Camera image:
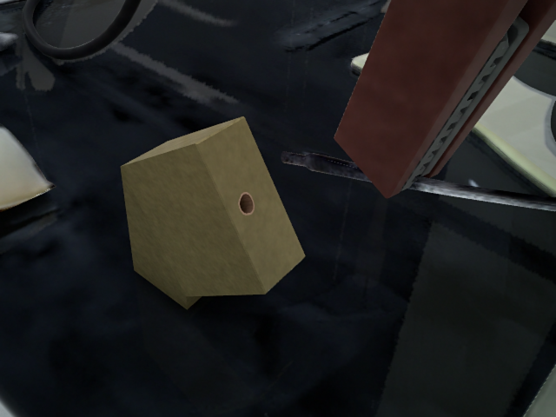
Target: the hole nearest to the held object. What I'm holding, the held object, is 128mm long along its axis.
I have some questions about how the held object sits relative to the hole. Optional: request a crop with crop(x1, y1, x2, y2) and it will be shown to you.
crop(200, 80, 350, 230)
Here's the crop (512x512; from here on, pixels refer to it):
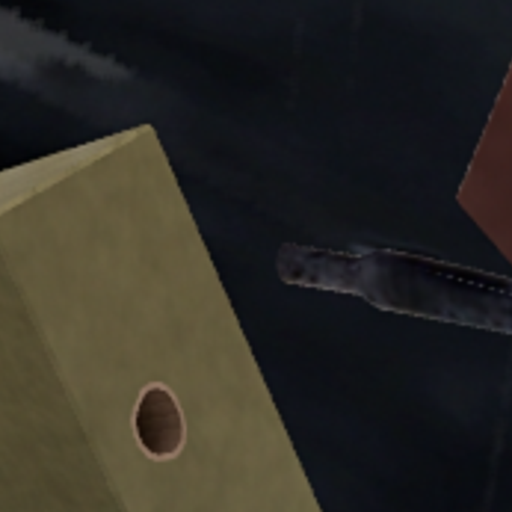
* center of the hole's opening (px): (159, 421)
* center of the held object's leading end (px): (283, 262)
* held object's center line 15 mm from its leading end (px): (434, 287)
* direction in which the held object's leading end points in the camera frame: [-0.72, -0.18, 0.67]

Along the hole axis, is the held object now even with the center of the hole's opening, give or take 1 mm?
no
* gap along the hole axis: 13.6 mm
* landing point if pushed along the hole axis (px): (162, 292)
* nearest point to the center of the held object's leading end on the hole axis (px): (281, 399)

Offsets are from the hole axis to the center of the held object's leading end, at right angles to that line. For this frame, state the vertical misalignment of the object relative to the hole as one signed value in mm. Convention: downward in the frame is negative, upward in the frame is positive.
+10.3 mm

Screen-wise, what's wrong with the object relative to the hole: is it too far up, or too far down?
It's too far up on the screen.

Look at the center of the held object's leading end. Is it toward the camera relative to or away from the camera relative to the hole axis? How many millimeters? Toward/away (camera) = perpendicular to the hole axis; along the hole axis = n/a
away, 3.4 mm

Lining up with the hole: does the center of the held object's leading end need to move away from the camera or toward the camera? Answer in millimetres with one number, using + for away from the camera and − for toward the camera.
-3.4

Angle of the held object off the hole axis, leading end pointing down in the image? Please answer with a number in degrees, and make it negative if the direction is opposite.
-16.9

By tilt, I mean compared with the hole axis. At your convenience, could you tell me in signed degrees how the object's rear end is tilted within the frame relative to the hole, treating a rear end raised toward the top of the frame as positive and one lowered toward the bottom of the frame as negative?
-16.9°
